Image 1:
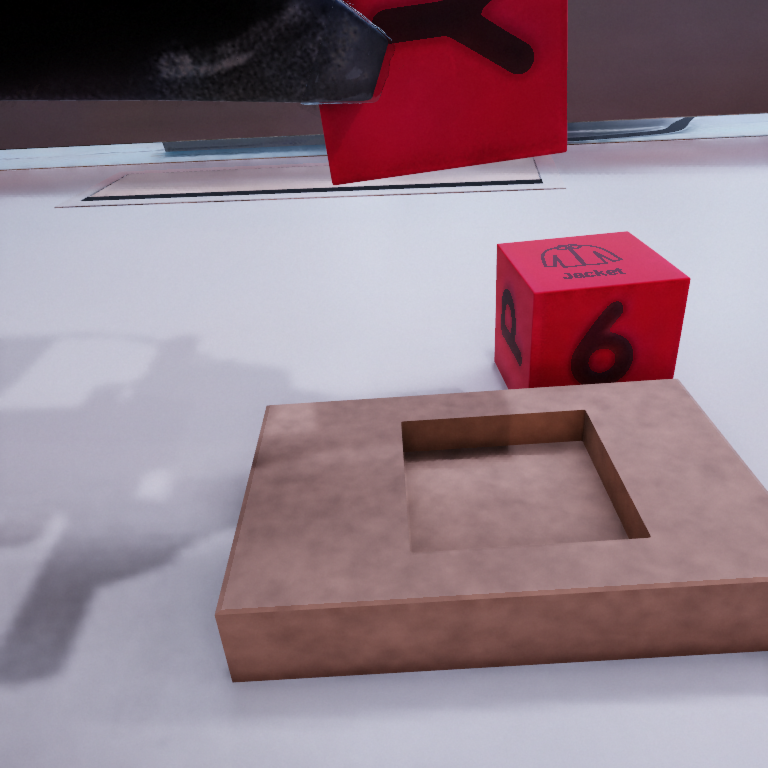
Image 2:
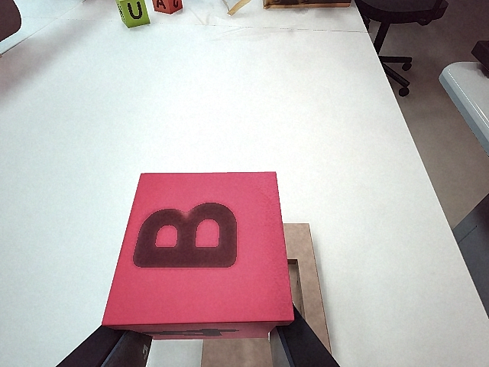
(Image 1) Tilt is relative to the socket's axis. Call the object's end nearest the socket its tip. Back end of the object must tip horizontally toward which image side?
Right
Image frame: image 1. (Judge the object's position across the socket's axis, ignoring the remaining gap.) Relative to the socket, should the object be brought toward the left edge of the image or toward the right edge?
It should be brought toward the right edge.
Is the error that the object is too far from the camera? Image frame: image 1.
Yes
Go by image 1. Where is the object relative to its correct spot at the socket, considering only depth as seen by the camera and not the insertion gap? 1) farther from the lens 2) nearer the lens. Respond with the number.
1
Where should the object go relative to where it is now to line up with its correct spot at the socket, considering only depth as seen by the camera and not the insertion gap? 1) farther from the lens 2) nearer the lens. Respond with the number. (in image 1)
2
